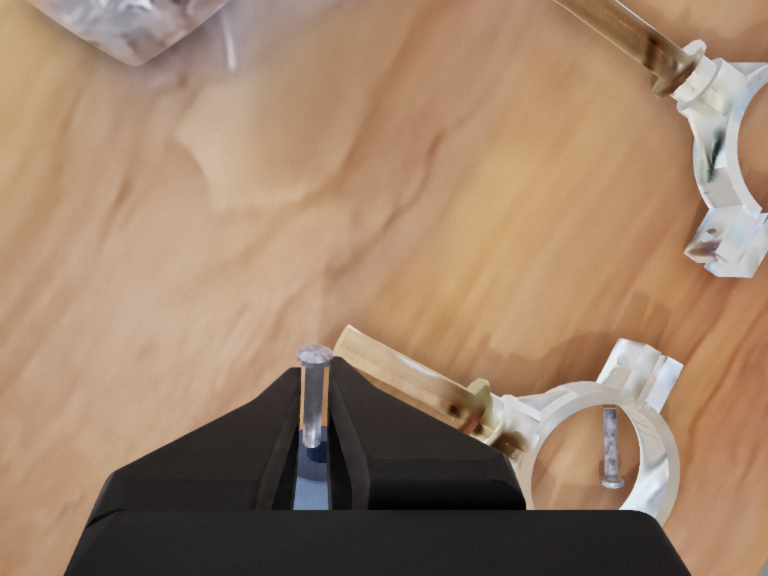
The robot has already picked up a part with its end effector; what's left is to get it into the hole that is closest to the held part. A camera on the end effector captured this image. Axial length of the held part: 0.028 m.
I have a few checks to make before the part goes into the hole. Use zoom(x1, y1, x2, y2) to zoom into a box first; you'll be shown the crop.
zoom(210, 300, 440, 530)
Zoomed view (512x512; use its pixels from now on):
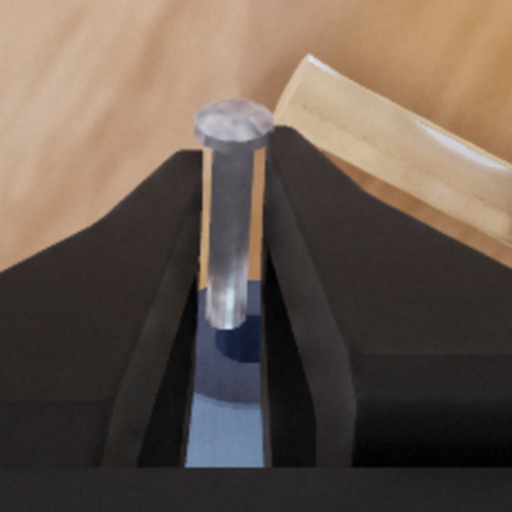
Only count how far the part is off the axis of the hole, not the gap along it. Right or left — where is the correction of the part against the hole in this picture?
Right
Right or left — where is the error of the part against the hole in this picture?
Left
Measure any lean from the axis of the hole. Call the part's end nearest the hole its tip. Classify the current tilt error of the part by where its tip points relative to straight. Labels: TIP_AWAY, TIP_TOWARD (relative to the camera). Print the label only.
TIP_AWAY
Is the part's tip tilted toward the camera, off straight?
No.
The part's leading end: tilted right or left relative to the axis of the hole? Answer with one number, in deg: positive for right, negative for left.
-1
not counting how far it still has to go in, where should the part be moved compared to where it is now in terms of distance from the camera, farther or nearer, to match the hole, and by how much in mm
farther, 4.7 mm
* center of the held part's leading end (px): [225, 315]
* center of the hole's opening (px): [251, 338]
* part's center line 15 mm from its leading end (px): [230, 208]
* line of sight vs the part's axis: 49°
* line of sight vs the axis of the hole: 51°
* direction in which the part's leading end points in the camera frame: [-0.09, 0.89, 0.45]
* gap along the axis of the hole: 7.0 mm
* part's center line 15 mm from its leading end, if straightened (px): [229, 205]
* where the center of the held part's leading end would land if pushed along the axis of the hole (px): [223, 364]
